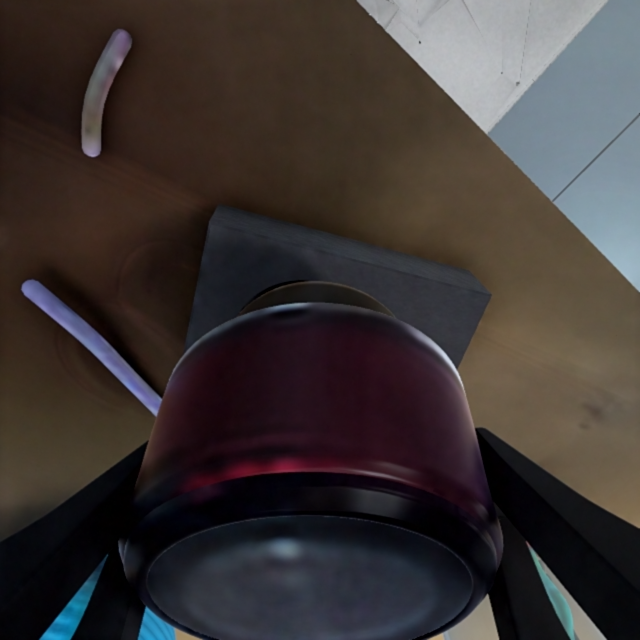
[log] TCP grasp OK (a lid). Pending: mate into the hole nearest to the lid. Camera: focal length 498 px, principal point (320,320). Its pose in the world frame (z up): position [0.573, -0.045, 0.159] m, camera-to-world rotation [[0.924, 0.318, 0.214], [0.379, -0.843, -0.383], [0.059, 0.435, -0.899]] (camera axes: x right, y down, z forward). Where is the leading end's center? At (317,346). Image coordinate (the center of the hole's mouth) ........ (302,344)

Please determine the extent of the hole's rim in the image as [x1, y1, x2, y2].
[230, 280, 371, 402]

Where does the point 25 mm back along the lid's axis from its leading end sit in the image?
(315,418)

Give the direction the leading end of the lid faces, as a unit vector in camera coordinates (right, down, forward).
[0.01, -0.64, 0.77]

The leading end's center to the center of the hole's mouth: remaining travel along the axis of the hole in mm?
38.1 mm

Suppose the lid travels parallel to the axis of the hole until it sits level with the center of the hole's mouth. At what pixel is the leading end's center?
(311,293)

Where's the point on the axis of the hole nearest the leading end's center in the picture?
(305,407)

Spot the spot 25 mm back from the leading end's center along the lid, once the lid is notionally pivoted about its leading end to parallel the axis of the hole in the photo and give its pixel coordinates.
(323,399)

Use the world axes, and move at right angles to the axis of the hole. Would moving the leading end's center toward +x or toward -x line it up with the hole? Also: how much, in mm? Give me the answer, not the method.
4.4 mm +x

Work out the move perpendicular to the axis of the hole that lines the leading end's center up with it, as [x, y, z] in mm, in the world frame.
[4.4, -20.0, 0.0]

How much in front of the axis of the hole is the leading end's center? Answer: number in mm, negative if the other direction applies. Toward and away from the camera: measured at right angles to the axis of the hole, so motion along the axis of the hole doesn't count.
19.9

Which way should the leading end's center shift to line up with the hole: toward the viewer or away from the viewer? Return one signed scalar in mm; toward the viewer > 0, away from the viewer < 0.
-19.9

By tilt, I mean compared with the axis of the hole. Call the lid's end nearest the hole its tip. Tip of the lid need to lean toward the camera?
No

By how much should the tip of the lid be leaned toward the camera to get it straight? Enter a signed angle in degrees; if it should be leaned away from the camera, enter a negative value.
-13°

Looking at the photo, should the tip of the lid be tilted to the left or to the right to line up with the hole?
To the left.

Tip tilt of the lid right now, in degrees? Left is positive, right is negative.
-5°

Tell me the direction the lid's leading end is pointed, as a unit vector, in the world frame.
[-0.02, 0.24, -0.97]
